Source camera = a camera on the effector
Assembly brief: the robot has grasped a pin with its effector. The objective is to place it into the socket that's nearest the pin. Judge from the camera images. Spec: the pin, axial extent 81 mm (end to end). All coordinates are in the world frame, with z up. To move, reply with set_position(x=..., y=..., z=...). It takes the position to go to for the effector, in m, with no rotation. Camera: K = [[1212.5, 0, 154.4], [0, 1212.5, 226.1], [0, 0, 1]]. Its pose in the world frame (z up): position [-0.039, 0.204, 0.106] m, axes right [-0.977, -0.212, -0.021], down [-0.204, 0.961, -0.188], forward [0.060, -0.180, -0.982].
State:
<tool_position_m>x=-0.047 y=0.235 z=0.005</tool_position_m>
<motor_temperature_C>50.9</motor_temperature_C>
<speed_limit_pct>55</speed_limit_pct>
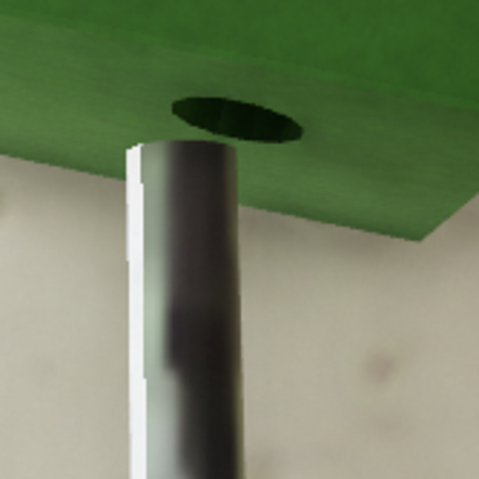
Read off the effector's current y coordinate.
0.235 m
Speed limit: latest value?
55%
